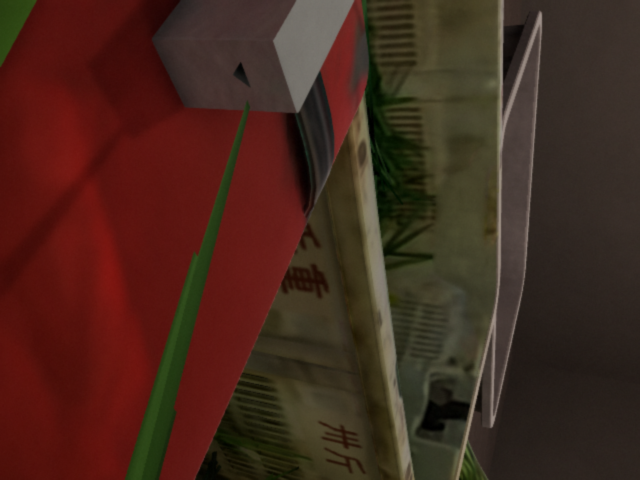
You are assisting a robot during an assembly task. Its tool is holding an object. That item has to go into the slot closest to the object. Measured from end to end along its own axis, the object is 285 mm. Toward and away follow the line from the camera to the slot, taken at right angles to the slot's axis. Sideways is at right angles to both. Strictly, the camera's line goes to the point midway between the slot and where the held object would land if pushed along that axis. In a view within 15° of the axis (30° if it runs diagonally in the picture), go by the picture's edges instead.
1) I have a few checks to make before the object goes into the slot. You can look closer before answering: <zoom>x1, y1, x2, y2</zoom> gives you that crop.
<zoom>120, 10, 350, 240</zoom>
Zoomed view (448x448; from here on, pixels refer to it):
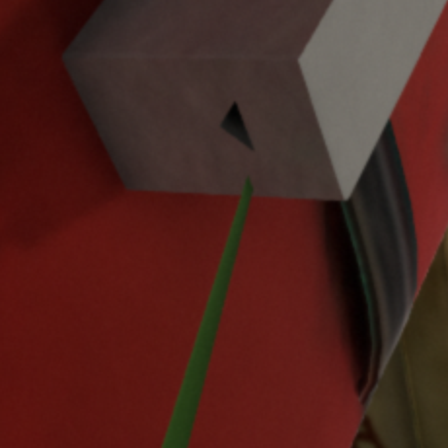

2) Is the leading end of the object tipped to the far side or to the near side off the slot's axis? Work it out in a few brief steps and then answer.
If it were straight, the object would be seen about 49° from end-on
It's seen about 42° from end-on
Its tail end leans 49 - 42 = 7° to the near side, so its leading end points to the far side
=> far side

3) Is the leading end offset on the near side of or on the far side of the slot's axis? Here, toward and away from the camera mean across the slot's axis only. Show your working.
Leading end at [248, 181], slot at [232, 126]
Gap along the axis ≈ 3.5 mm
Pushed straight in, it lands at [261, 159]
Its miss has a component of 12.5 px to the far side
Scale that way ≈ 6.47 px/mm
Offset = 12.5 / 6.47 = 1.9 mm
=> far side

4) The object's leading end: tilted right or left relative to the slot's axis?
left

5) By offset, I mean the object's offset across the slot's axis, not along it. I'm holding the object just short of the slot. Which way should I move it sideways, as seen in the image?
Left.

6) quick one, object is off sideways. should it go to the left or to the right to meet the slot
to the left

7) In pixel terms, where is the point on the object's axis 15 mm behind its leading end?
[218, 283]

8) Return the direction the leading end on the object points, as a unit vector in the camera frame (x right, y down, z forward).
[0.12, -0.78, 0.61]

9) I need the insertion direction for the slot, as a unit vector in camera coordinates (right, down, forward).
[0.32, -0.78, 0.54]

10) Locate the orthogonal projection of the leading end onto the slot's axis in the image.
[218, 149]

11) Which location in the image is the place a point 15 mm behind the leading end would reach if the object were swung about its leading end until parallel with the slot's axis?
[190, 284]

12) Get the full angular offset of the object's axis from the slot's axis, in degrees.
12
